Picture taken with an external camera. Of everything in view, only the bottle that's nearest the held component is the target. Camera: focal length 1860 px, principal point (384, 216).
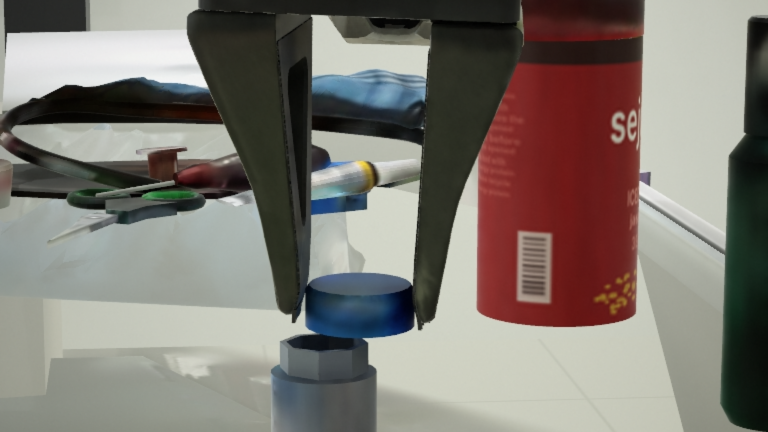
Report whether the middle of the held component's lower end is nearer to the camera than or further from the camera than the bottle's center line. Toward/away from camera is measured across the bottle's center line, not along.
Further

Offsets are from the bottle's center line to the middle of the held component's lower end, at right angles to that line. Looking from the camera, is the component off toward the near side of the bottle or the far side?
Far side

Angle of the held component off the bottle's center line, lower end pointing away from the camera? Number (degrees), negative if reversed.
1.4

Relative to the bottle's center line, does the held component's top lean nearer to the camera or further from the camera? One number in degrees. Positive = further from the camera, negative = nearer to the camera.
-1.4

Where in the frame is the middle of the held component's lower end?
(359, 324)

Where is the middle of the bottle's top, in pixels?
(323, 341)

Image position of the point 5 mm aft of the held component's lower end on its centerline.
(359, 303)

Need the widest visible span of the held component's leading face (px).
109 px

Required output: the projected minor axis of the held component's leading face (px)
27 px

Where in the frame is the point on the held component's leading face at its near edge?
(360, 338)

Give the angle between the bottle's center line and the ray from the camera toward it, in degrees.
76.5°

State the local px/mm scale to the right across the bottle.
4.3

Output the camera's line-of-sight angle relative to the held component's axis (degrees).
75.7°

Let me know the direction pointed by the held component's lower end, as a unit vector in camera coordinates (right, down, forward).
[-0.01, 0.98, 0.19]

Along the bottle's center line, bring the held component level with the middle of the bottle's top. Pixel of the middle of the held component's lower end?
(359, 336)

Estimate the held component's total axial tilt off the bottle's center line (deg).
1.4°
